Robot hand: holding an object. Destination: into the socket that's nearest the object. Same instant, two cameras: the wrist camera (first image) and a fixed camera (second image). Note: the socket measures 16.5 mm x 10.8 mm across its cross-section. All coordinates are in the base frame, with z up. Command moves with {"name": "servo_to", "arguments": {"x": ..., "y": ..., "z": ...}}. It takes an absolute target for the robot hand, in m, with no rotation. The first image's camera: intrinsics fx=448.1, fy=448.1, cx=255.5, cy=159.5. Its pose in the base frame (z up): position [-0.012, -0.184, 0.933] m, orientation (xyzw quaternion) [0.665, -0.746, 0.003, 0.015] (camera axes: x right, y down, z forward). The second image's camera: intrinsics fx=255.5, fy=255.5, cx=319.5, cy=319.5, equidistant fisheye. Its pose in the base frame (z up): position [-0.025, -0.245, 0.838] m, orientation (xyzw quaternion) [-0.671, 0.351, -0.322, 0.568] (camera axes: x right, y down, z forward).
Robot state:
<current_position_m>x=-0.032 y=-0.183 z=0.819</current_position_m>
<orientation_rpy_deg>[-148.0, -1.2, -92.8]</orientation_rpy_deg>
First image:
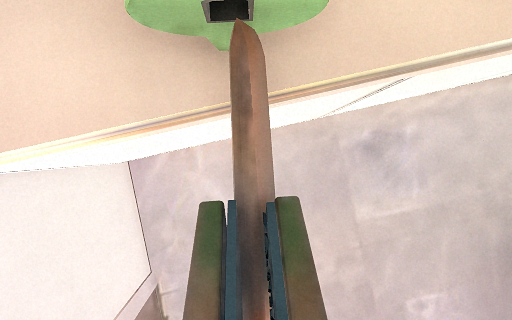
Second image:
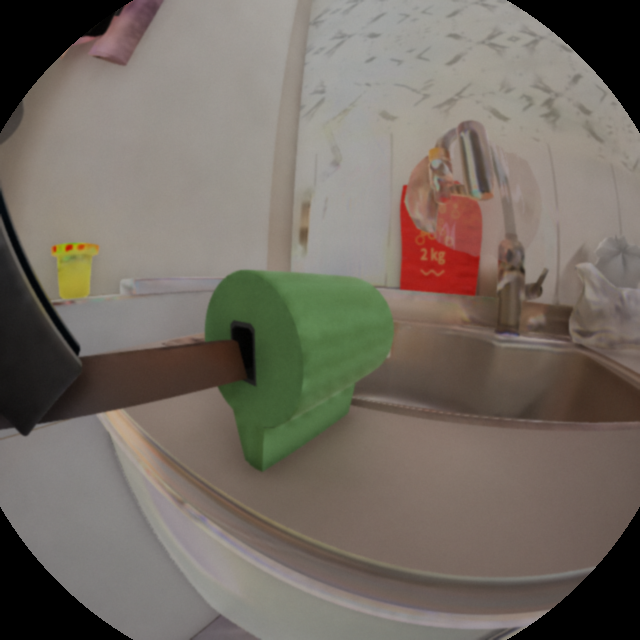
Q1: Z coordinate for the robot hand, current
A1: 0.819 m

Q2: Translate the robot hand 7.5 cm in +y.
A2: {"name": "servo_to", "arguments": {"x": -0.032, "y": -0.108, "z": 0.819}}

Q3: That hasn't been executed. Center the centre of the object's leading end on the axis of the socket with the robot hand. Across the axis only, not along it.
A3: {"name": "servo_to", "arguments": {"x": -0.032, "y": -0.179, "z": 0.820}}

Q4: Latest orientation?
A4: [-148.0, -1.2, -92.8]
